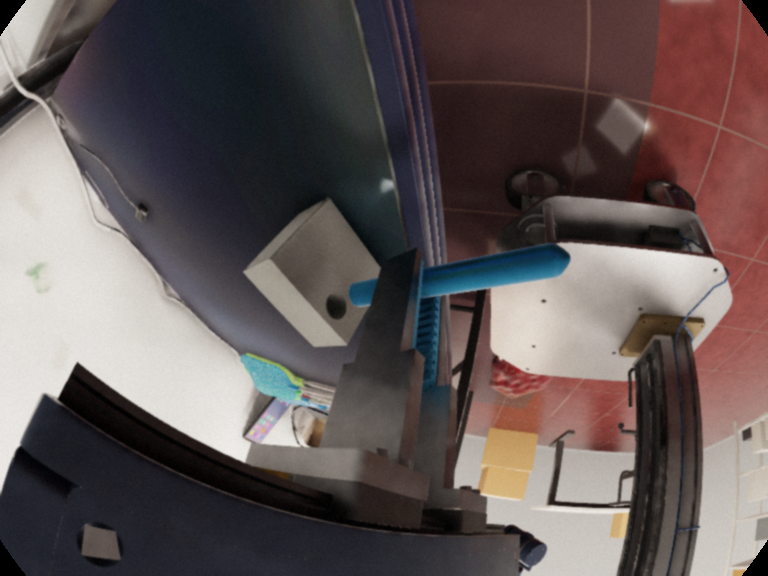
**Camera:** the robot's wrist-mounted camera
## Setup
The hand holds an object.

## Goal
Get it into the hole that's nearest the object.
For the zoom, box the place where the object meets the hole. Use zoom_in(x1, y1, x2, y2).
zoom_in(270, 240, 380, 350)
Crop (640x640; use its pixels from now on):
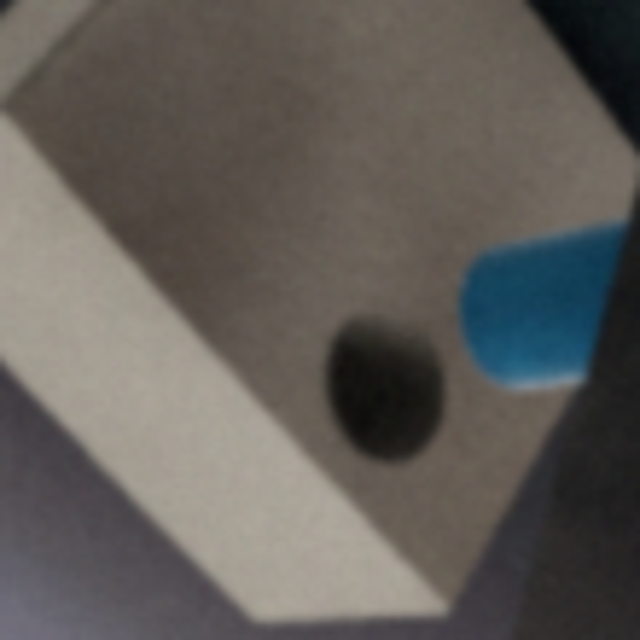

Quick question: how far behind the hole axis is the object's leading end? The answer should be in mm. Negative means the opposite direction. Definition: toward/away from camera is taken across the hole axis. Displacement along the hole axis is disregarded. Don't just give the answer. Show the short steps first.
Leading end at (507, 317), hole at (386, 385)
Gap along the axis ≈ 21.2 mm
Pushed straight in, it lands at (343, 351)
Its miss has a component of 36.5 px toward the viewer
Scale that way ≈ 8.3 px/mm
Offset = 36.5 / 8.3 = 4.4 mm
Answer: -4.4
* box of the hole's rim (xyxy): [325, 307, 444, 462]
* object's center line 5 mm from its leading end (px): (553, 309)
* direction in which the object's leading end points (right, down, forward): [-0.78, 0.14, 0.61]
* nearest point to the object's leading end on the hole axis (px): (552, 354)
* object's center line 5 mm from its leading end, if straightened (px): (551, 308)
